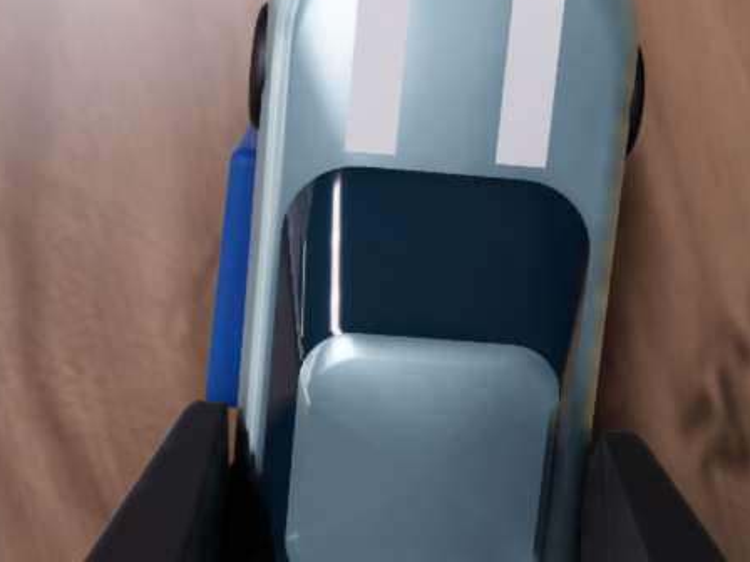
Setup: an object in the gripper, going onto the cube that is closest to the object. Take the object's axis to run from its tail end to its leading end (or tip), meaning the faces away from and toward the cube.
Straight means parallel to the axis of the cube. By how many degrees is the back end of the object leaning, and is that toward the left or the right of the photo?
3°, toward the left.

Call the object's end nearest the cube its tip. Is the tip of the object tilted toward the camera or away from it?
toward

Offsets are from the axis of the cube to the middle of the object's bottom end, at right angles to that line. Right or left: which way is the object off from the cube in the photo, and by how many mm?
Right, 6.4 mm

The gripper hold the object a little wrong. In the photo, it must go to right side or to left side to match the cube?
Left side
